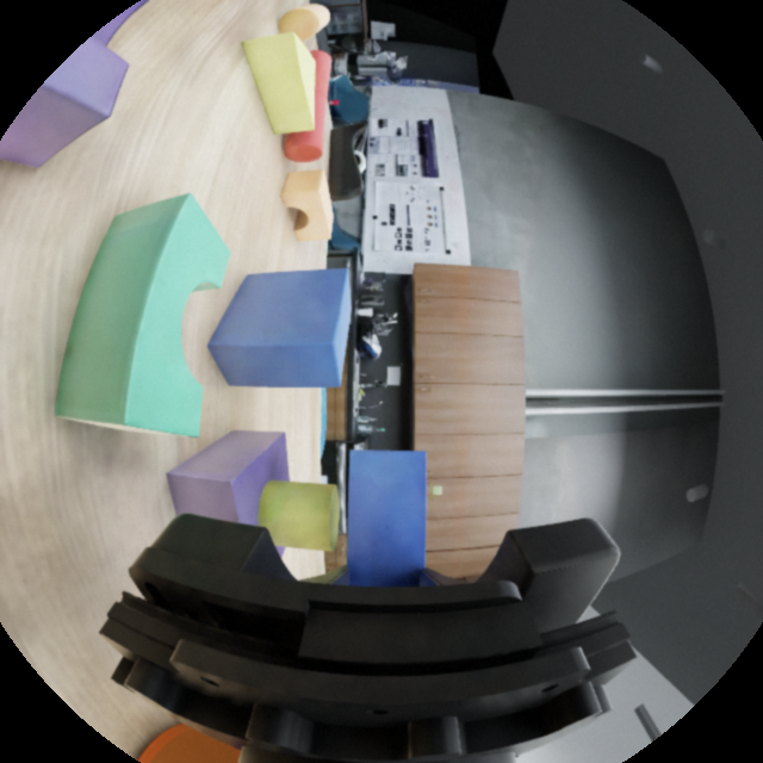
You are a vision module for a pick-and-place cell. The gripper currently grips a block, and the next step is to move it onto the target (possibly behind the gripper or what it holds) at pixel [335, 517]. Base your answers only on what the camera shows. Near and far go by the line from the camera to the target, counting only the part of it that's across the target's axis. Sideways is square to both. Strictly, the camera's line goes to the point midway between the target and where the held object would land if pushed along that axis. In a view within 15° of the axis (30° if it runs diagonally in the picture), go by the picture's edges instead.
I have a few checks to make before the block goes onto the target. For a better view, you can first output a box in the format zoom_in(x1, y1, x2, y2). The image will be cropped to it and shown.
zoom_in(220, 400, 440, 620)
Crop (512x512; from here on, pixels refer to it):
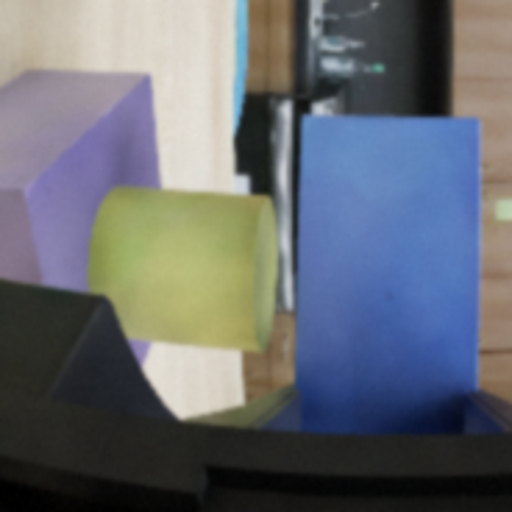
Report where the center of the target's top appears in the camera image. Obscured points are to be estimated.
(267, 273)
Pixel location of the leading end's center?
(313, 277)
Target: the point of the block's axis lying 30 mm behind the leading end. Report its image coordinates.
(434, 279)
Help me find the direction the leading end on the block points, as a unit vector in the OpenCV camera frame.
[-1.00, -0.01, 0.02]
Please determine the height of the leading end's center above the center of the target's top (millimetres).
10.1 mm
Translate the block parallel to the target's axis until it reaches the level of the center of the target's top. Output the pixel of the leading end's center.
(272, 275)
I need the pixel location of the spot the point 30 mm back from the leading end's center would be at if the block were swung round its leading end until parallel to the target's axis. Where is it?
(434, 278)
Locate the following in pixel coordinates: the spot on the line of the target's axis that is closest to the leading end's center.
(309, 275)
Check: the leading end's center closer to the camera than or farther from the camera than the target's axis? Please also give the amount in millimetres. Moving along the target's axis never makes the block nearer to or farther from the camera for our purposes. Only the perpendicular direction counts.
Unclear from this view: somewhere between 6.0 mm farther and 24.0 mm farther. I'd look again from closer, or from another side.
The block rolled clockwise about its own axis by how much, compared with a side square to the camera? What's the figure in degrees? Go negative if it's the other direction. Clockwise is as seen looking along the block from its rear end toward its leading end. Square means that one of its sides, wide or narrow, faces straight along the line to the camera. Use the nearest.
-7
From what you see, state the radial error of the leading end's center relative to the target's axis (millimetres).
9.3 mm
